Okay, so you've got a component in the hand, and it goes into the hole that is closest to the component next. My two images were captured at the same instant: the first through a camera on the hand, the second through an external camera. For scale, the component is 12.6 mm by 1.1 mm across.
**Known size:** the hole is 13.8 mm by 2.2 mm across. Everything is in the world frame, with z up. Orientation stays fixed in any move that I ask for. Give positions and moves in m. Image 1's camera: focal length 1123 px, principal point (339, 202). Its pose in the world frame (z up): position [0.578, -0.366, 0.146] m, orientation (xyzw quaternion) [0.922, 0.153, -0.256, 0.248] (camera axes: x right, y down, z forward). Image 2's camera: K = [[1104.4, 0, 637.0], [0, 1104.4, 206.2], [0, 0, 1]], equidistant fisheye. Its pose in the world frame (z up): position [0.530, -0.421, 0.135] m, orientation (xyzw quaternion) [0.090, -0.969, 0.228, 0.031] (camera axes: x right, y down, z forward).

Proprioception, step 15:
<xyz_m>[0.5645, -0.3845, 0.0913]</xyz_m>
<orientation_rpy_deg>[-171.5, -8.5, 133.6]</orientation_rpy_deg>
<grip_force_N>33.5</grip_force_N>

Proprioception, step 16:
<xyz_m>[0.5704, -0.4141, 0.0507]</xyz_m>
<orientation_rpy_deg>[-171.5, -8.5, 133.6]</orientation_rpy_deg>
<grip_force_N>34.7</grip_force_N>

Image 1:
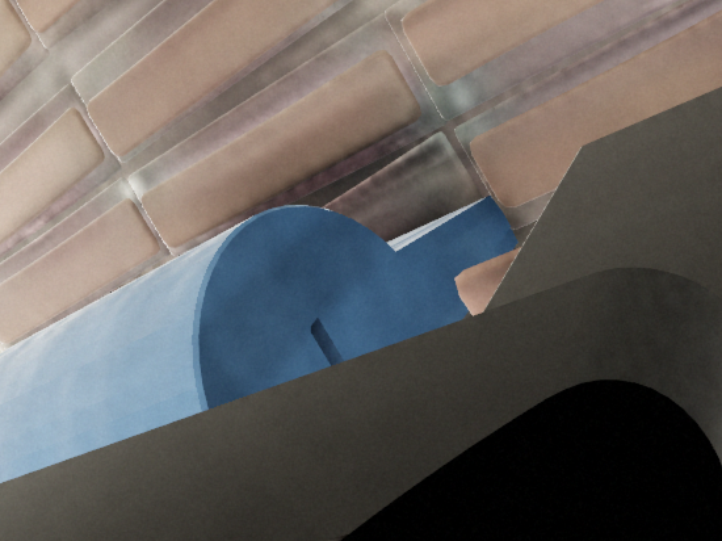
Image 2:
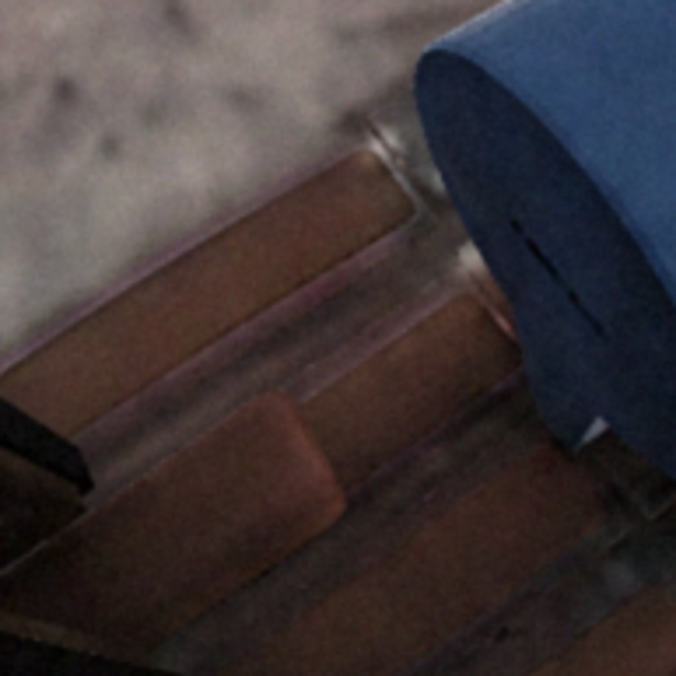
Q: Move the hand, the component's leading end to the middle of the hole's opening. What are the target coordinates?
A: [0.5553, -0.4311, 0.0487]

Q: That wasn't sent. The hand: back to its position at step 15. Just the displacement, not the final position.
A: [-0.0059, 0.0296, 0.0406]
